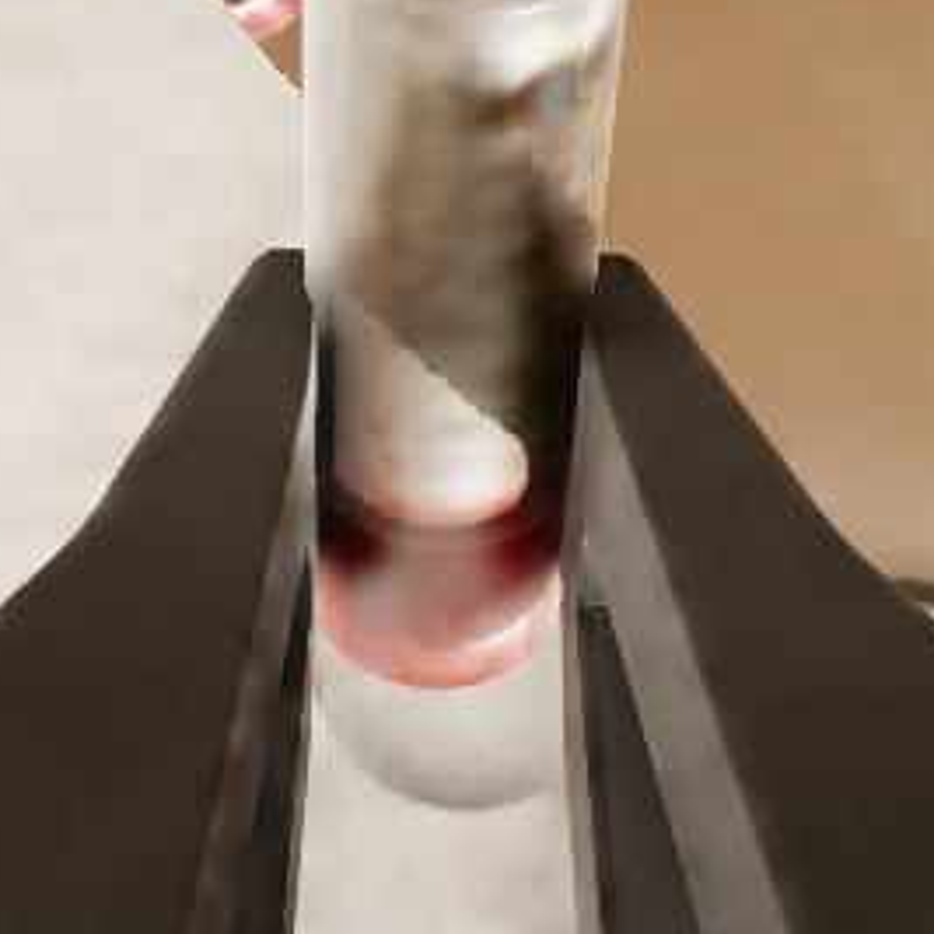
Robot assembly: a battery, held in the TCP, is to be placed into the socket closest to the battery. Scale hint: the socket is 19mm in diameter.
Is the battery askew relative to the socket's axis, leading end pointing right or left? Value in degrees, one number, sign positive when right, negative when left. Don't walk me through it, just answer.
-1
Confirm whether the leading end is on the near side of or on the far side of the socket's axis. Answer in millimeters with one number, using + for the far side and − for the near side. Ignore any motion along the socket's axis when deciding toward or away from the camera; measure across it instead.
-1.6
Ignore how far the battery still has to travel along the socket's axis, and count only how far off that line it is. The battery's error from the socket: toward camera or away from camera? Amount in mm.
Toward camera, 1.6 mm.
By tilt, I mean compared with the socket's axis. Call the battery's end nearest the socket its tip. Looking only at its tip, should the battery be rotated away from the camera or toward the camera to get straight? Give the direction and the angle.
Away from the camera, 19°
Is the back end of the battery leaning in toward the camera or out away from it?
away
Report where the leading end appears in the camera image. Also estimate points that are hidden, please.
(433, 601)
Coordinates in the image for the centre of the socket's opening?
(465, 658)
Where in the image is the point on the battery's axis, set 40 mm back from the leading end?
(460, 76)
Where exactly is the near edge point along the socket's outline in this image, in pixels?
(460, 811)
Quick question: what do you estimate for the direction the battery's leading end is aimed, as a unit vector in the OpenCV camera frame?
[-0.02, 0.69, 0.72]
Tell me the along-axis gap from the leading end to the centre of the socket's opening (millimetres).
17.1 mm
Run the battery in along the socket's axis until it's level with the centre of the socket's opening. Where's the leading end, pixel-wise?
(432, 681)
